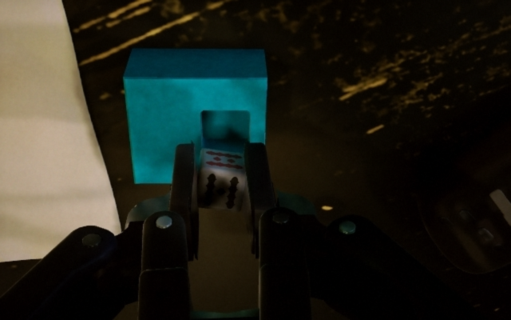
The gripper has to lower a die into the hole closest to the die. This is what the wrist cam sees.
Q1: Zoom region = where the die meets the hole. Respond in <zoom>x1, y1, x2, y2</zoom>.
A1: <zoom>130, 60, 280, 210</zoom>
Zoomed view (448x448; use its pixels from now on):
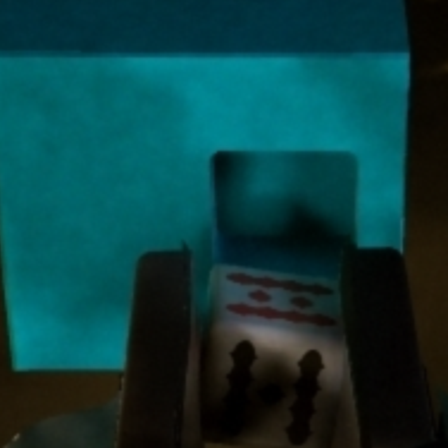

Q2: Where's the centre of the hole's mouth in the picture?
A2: [284, 215]

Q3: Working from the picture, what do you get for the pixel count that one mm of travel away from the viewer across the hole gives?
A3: 7.1

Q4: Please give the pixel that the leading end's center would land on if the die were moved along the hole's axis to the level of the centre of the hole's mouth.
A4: [269, 280]

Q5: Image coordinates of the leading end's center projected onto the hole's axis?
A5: [284, 260]

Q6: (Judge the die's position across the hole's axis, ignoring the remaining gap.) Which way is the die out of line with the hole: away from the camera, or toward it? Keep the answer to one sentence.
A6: It is out of line away from the camera.

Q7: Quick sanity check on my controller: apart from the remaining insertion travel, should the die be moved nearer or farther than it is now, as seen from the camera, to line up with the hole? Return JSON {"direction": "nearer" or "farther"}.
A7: {"direction": "nearer"}

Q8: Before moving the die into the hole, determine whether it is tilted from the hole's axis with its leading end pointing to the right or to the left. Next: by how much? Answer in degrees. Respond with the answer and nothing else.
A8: 1° left

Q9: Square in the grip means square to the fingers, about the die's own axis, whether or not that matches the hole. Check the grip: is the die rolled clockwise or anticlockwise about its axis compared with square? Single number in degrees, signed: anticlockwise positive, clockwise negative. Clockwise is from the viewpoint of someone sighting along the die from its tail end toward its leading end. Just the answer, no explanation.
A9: -11

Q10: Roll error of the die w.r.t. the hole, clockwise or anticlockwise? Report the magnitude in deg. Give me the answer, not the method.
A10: 10° clockwise

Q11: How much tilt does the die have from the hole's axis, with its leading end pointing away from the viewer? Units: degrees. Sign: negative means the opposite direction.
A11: 6

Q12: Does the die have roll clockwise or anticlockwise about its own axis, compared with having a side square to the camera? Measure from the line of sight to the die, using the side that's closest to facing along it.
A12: Clockwise

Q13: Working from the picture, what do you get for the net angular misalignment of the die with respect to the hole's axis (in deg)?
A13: 6
